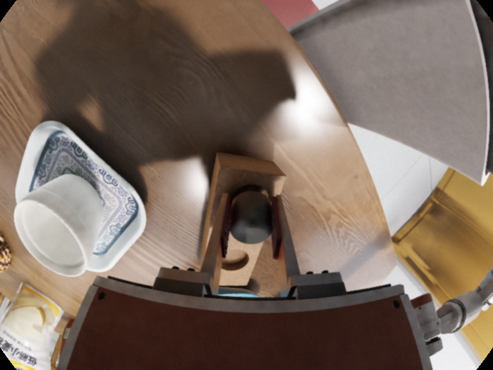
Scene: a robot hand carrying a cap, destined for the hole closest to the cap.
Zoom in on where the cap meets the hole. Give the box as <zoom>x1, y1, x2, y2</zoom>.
<zoom>190, 160, 290, 260</zoom>
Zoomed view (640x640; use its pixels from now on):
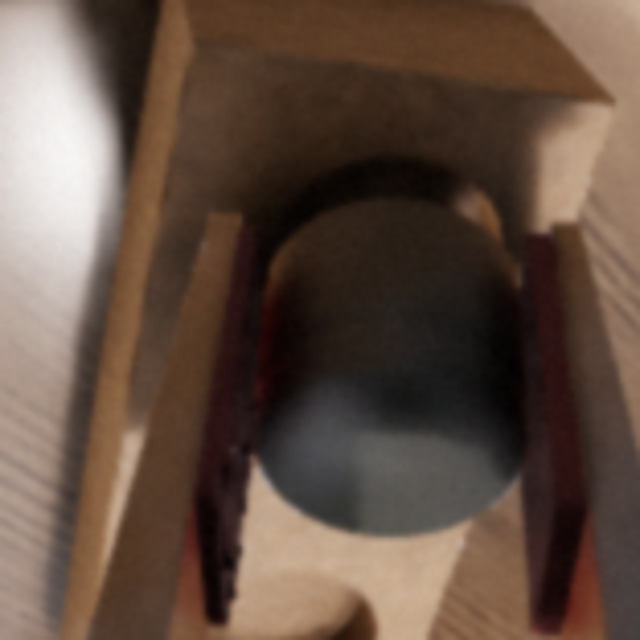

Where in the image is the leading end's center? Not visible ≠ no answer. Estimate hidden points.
(393, 296)

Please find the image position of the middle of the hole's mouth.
(382, 268)

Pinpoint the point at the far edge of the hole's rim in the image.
(419, 359)

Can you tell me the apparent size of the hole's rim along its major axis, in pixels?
250 px

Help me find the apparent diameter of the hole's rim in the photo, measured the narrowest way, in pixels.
208 px

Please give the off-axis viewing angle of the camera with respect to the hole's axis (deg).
34°

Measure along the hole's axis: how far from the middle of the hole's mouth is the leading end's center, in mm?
7.2 mm

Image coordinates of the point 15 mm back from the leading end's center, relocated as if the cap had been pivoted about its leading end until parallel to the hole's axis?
(421, 366)

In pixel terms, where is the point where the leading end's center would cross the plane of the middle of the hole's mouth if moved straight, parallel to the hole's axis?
(381, 266)

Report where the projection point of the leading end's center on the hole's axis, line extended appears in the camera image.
(394, 297)

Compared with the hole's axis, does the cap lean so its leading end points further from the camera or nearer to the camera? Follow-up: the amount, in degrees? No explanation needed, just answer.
Nearer, 5°

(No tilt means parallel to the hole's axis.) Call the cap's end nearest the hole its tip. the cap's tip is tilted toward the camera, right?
yes

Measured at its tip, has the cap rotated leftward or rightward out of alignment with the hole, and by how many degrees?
Rightward, 16°

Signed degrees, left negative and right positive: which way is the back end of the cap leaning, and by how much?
-16°
